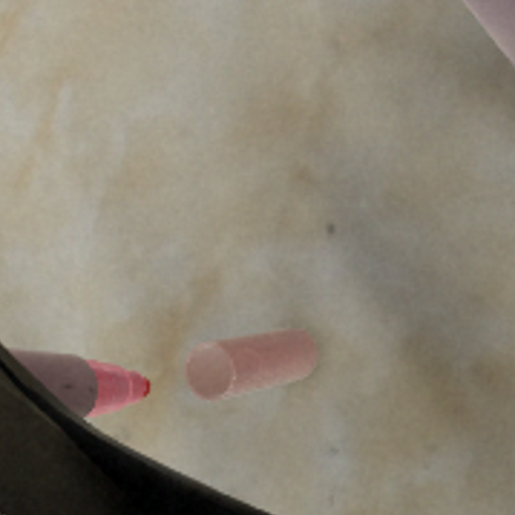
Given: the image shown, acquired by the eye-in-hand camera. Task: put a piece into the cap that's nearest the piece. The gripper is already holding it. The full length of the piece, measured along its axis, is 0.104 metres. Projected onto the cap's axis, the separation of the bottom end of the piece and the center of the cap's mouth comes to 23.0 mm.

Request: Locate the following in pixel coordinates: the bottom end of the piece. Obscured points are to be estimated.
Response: x=145, y=387
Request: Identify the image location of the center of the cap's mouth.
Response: x=209, y=371
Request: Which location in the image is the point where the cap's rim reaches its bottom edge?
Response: x=213, y=397
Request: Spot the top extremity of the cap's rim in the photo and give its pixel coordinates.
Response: x=204, y=346
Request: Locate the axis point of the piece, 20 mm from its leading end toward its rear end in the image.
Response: x=88, y=388
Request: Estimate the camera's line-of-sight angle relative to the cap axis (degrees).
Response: 33
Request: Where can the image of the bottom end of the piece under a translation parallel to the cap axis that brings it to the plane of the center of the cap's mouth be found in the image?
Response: x=212, y=373
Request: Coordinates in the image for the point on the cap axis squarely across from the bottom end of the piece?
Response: x=142, y=384
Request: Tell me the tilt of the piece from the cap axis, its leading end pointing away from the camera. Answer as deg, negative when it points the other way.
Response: 11
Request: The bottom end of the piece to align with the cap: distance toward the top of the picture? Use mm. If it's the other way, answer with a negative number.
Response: 0.5
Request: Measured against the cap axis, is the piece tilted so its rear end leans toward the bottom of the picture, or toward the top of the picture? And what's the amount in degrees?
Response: 4° up
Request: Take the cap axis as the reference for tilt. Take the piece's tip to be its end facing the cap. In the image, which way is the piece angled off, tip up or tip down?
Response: Tip down
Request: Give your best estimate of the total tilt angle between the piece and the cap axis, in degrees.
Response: 11
